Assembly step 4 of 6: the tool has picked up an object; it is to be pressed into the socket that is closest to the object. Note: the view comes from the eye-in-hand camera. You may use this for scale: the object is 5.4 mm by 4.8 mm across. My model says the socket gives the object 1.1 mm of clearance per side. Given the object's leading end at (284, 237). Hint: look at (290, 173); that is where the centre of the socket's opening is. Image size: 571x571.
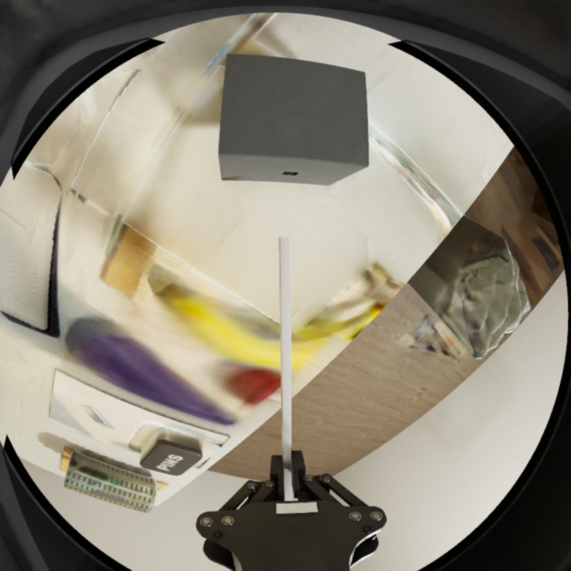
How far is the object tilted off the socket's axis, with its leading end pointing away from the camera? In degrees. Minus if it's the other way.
0

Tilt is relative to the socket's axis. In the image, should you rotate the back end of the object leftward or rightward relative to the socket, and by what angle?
Leftward, 2°

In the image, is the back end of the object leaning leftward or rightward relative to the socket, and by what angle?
Rightward, 2°

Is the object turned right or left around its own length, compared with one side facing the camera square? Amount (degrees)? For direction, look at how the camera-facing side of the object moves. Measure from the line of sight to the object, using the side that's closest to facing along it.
Hard to tell from this view: probably between 26 deg left and 17 deg right. A closer look or another angle would help.

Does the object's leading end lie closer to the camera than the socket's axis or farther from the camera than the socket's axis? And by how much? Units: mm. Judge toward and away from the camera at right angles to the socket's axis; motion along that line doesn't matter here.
Can't tell exactly from this view: somewhere between 13 mm closer and 3 mm closer. I'd look again from closer, or from another side.

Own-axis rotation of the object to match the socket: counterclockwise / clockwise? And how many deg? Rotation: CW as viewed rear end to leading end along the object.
Can't tell exactly from this view: probably between 26 deg clockwise and 17 deg counterclockwise. I'd look again from closer, or from another side.

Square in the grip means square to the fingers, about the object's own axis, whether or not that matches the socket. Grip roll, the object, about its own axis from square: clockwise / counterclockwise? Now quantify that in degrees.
Unclear from this view: somewhere between 16 deg clockwise and 27 deg counterclockwise. I'd look again from closer, or from another side.
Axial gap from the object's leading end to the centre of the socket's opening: 34 mm
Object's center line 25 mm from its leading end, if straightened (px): (283, 286)
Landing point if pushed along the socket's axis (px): (286, 170)
